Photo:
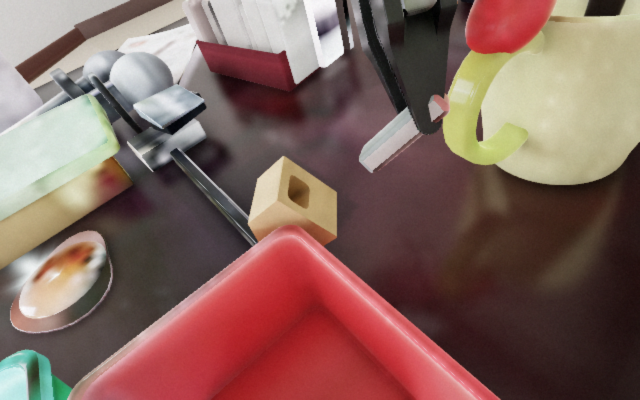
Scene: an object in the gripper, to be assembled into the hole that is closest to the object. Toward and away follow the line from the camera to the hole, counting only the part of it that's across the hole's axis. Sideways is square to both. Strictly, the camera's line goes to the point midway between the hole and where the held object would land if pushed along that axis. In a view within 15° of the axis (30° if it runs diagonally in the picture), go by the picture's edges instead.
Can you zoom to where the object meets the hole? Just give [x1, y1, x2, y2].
[240, 60, 470, 290]
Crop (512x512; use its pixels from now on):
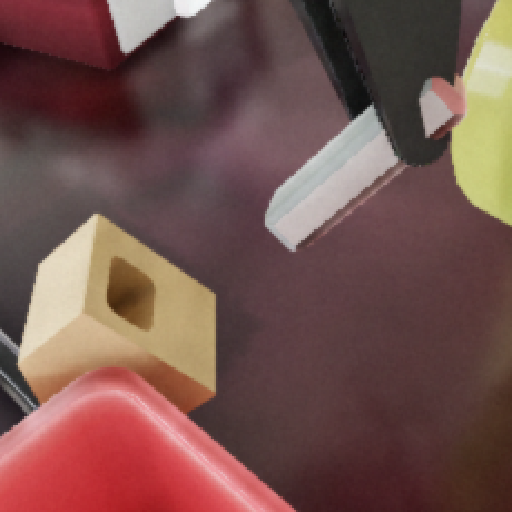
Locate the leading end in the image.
(282, 226)
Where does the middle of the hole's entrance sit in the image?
(131, 293)
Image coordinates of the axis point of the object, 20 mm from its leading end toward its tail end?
(370, 150)
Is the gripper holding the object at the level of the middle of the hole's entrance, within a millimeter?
no
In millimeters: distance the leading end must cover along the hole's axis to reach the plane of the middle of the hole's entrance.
30 mm
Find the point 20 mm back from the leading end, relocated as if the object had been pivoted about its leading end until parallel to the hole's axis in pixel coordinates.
(376, 157)
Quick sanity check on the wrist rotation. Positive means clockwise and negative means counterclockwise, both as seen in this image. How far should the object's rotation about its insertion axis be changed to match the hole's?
-19°
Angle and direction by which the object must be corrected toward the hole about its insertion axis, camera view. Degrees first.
19° counterclockwise
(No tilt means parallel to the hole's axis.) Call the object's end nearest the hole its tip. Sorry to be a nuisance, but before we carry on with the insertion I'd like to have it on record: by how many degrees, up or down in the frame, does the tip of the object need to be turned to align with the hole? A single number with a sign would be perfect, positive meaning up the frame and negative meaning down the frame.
+4°
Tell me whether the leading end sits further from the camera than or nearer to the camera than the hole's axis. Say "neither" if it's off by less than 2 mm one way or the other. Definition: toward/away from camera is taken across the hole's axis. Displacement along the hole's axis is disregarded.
further
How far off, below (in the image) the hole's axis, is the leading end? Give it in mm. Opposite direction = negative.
+7
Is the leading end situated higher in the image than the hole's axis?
no
